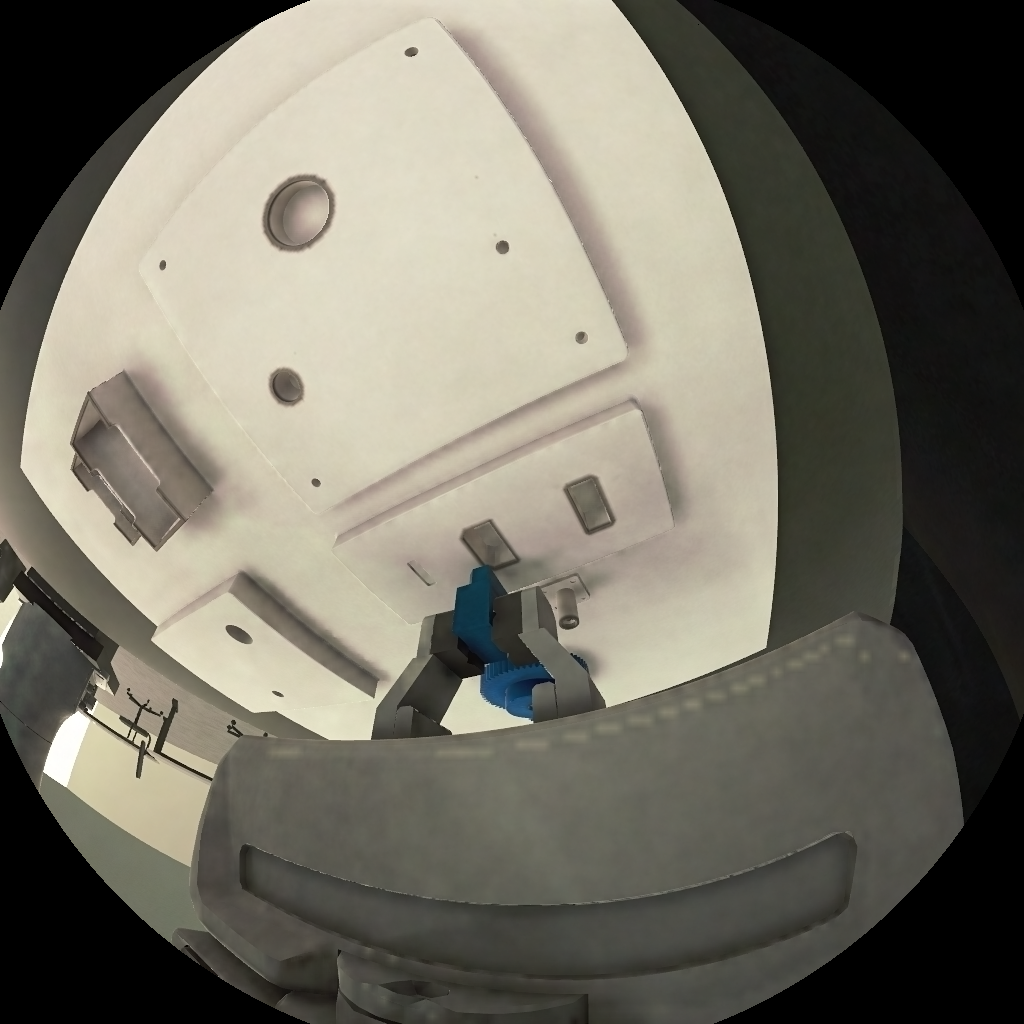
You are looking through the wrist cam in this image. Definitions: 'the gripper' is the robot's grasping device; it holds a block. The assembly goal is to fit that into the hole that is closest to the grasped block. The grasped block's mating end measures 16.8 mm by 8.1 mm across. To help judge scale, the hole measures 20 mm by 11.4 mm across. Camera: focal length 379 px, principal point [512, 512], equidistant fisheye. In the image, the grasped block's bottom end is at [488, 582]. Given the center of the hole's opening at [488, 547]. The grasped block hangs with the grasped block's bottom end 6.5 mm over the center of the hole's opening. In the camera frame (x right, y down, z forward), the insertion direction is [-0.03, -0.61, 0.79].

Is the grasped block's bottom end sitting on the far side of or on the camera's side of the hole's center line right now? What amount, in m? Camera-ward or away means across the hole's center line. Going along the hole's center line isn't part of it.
far side, 0.011 m
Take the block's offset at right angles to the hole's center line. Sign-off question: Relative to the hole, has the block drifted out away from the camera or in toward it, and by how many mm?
Out away from the camera, 11 mm
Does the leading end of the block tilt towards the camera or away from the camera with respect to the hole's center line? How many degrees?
0.0°
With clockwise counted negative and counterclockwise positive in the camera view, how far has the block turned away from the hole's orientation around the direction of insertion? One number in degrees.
-3.8°
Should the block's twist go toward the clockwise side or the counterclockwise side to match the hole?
counterclockwise
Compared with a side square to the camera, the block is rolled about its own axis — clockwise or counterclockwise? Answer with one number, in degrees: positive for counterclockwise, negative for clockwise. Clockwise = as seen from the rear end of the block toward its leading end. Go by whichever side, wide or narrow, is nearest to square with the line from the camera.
27.6
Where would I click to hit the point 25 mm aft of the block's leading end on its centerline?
[486, 642]
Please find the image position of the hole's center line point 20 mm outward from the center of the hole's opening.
[487, 592]
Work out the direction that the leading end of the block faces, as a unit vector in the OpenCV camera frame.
[-0.01, -0.61, 0.80]
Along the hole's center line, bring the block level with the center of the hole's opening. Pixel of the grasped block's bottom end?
[488, 569]
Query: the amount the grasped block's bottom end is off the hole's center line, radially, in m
0.011 m
